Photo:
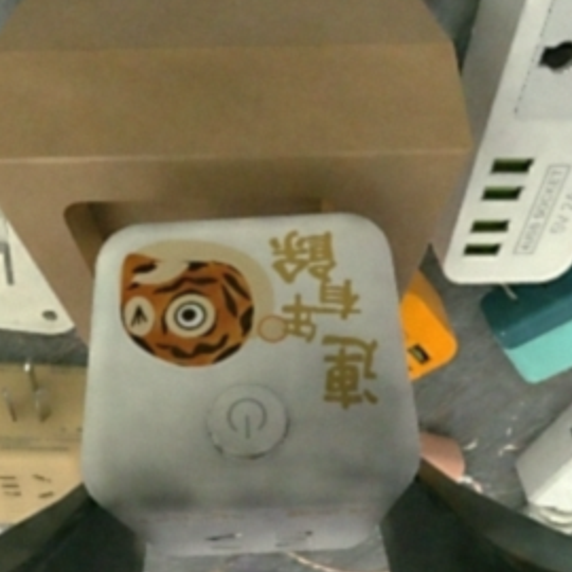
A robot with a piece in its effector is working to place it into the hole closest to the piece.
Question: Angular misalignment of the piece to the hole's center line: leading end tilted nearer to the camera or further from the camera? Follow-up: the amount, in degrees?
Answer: further, 3 degrees
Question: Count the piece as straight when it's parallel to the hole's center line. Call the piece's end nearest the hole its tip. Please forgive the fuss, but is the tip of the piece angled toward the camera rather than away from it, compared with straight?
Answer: No
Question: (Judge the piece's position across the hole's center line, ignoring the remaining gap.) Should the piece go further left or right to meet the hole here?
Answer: left
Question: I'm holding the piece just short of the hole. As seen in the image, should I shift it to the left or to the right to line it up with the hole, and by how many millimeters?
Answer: To the left, 10 mm
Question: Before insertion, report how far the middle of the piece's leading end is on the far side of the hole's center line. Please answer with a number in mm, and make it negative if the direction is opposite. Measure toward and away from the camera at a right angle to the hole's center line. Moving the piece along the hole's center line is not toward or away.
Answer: -15
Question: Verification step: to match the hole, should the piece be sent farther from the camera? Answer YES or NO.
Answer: YES
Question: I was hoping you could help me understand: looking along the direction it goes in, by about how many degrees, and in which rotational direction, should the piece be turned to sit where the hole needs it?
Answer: 2° clockwise
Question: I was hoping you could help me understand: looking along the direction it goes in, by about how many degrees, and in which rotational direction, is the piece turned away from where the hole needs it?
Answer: 2° counterclockwise
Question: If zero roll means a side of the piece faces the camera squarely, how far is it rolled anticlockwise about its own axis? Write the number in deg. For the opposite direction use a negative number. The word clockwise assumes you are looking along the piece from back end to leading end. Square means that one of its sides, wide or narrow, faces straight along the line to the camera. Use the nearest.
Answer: +2
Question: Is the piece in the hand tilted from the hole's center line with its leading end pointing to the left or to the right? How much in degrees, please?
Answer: left, 1 degree
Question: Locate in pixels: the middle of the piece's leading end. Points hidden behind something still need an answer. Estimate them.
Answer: (247, 289)
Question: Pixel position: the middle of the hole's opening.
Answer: (208, 275)
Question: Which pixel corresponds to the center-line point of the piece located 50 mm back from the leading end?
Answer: (255, 496)
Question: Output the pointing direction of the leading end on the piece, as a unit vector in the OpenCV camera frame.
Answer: [-0.04, -0.92, 0.39]
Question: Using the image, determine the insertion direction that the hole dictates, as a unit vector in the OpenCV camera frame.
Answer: [-0.03, -0.94, 0.34]
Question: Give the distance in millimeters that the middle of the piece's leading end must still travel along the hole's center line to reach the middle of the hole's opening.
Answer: 13 mm
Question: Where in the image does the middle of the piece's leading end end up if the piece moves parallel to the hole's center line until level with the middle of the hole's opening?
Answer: (246, 241)
